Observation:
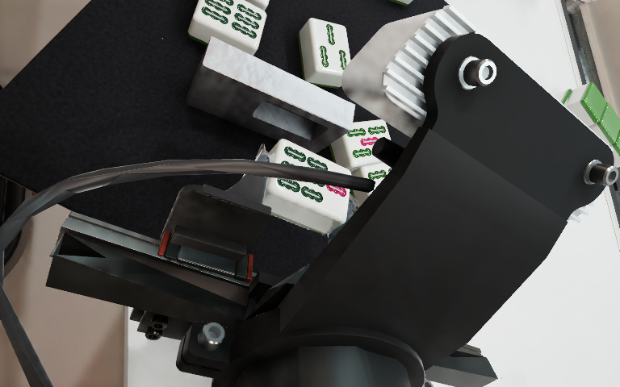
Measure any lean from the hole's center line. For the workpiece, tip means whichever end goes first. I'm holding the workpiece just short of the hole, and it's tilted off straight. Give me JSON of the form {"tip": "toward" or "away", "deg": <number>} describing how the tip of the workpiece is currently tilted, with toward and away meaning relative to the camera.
{"tip": "away", "deg": 12}
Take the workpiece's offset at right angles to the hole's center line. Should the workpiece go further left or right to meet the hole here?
left
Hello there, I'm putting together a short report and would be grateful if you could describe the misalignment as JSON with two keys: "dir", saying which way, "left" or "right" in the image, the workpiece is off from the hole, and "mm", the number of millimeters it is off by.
{"dir": "right", "mm": 15.5}
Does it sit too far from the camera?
No.
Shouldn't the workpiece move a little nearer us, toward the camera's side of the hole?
No
